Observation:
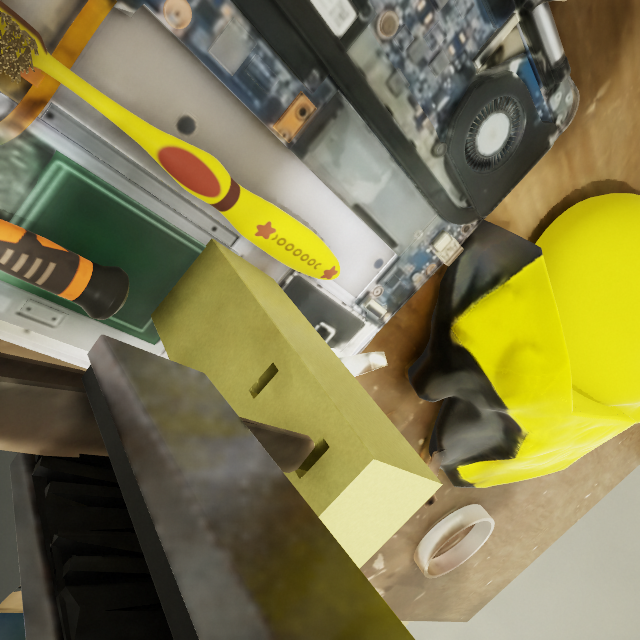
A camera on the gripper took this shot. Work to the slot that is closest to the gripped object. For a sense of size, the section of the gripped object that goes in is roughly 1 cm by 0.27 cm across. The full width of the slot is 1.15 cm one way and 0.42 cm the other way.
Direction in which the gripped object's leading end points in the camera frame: [0.52, 0.31, 0.80]
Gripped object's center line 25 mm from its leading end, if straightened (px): (230, 432)
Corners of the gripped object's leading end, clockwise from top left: (312, 438), (317, 444), (295, 472), (290, 466)
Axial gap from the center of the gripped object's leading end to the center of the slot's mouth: 3.7 mm
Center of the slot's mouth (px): (310, 457)
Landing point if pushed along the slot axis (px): (312, 458)
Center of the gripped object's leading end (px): (303, 455)
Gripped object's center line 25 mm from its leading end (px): (238, 443)
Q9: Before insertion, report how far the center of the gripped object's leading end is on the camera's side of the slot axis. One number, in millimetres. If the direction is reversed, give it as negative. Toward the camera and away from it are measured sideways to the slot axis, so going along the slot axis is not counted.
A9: +0.6
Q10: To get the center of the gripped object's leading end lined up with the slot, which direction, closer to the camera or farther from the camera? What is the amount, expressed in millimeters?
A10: 0.6 mm farther
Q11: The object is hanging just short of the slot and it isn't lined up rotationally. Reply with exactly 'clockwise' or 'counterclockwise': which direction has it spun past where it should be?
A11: counterclockwise
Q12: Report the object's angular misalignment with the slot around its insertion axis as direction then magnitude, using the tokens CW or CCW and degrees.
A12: CCW 5
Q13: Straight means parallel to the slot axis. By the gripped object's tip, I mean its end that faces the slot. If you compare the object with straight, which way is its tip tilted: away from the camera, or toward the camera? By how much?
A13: Away from the camera, 7 degrees
